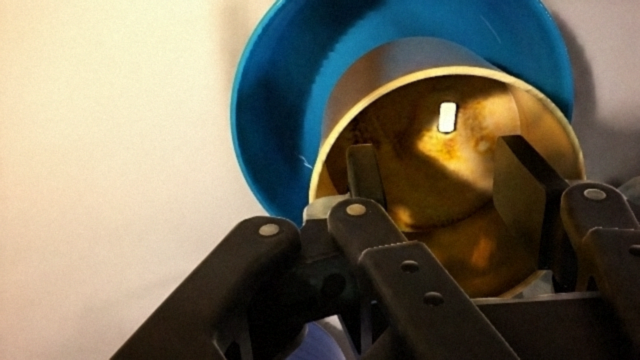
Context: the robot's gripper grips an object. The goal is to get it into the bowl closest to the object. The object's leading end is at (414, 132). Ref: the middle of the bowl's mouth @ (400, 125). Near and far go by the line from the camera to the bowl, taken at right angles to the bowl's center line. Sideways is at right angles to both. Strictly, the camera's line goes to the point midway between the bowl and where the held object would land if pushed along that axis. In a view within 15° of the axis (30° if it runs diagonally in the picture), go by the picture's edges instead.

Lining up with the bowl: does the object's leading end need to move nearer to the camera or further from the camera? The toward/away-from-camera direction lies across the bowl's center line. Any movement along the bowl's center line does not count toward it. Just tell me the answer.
nearer

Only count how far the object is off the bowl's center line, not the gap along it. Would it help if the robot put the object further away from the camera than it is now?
No

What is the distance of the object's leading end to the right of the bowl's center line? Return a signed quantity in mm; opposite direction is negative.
4

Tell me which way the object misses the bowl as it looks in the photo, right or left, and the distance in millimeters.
Right, 4 millimeters

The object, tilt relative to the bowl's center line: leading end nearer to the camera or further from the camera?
further

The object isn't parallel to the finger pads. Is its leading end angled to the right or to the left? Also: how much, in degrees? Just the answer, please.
1 deg right

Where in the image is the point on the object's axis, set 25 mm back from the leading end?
(426, 160)

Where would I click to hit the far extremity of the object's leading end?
(443, 210)

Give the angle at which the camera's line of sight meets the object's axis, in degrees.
22

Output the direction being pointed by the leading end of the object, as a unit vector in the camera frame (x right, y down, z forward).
[0.00, -0.42, 0.91]

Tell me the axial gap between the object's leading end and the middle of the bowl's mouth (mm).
2

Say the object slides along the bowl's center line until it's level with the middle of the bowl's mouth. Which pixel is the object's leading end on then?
(414, 130)

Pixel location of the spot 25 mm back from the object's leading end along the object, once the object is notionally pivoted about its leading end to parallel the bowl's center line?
(426, 162)
